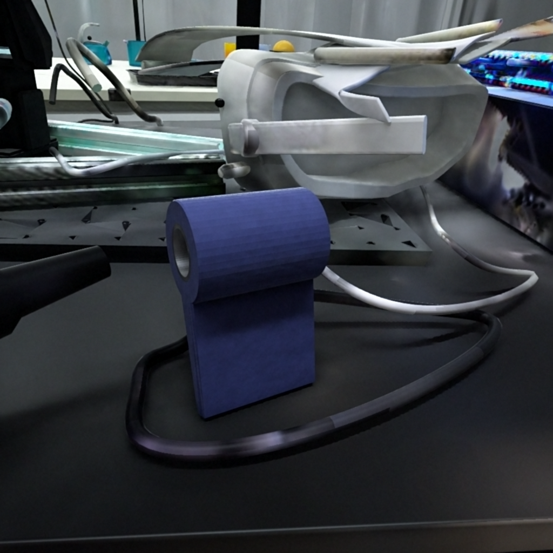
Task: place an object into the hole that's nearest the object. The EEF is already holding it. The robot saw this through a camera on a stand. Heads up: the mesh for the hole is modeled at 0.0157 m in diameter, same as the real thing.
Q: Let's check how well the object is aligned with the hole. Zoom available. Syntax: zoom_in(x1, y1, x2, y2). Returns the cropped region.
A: zoom_in(0, 110, 290, 400)
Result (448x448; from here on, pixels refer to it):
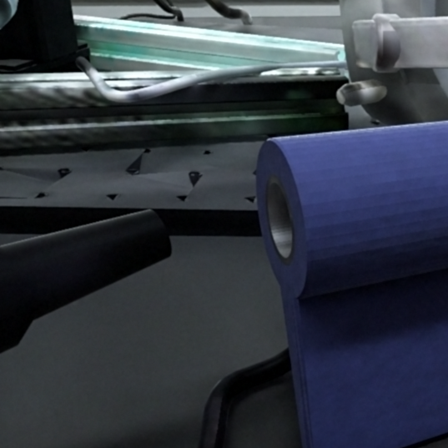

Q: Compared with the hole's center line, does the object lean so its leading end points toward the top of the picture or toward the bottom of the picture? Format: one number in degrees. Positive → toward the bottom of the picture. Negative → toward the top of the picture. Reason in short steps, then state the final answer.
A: Leading end at (159, 233)
20 mm back along its center line: (53, 272)
If it were straight, that would be at (44, 250)
The difference has a component of 22.6 px toward the bottom of the picture
At about 5.54 px/mm, that's 22.6 / 5.54 = 4.1 mm
Its rear end leans asin(4.1 / 20) = 12° that way, so its leading end points toward the top of the picture
Answer: -12

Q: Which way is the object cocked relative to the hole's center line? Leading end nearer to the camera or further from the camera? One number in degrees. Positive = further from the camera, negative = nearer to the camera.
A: 11

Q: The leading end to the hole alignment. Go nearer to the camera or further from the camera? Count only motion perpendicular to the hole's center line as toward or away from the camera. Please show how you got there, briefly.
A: Leading end at (159, 233), hole at (279, 220)
Gap along the axis ≈ 23.2 mm
Pushed straight in, it lands at (274, 216)
Its miss has a component of 3.9 px further from the camera
Scale that way ≈ 1.3 px/mm
Offset = 3.9 / 1.3 = 3.0 mm
Answer: nearer

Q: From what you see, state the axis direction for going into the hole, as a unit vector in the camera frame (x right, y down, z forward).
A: [0.87, -0.17, 0.45]

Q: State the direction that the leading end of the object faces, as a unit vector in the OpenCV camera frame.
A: [0.72, -0.37, 0.59]
